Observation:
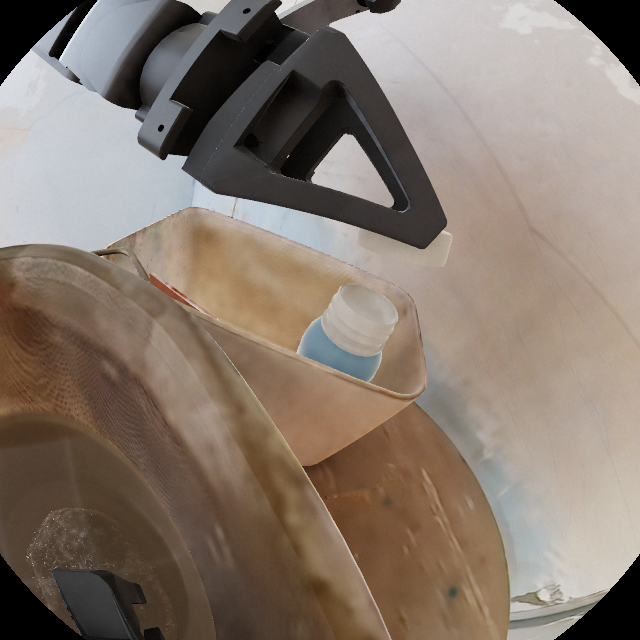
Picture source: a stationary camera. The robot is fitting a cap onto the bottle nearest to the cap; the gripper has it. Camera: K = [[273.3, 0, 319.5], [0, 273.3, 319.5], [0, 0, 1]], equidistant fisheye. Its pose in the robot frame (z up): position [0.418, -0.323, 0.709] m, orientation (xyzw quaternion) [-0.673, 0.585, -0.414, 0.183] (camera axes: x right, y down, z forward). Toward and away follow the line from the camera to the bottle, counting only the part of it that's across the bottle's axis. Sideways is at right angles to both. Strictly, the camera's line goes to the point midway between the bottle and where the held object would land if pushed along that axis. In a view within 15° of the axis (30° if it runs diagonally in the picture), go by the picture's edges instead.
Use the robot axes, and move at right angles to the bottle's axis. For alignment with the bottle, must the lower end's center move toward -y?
yes
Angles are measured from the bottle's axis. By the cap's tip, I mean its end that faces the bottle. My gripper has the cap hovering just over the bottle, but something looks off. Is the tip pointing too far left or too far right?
Too far right.
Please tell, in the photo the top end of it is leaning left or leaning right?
left
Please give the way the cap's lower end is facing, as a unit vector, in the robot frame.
[-0.21, -0.19, -0.96]
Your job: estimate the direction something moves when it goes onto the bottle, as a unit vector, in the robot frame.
[0.00, 0.00, -1.00]
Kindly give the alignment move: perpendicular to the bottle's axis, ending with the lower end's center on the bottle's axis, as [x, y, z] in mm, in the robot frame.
[5.6, -1.5, 0.0]
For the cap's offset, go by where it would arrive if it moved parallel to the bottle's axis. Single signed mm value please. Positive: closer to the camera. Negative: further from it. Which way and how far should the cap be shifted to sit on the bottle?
-5.7
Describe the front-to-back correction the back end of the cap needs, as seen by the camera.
Leaning toward the camera
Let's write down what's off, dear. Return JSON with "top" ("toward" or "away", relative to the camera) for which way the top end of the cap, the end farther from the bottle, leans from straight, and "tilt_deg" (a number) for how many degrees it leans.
{"top": "away", "tilt_deg": 6}
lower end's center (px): (400, 251)
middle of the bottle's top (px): (369, 302)
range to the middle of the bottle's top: 14.2 cm
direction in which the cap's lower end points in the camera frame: [-0.15, 0.88, 0.45]
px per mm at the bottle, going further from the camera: 0.9
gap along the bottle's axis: 33.3 mm
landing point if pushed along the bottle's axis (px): (369, 307)
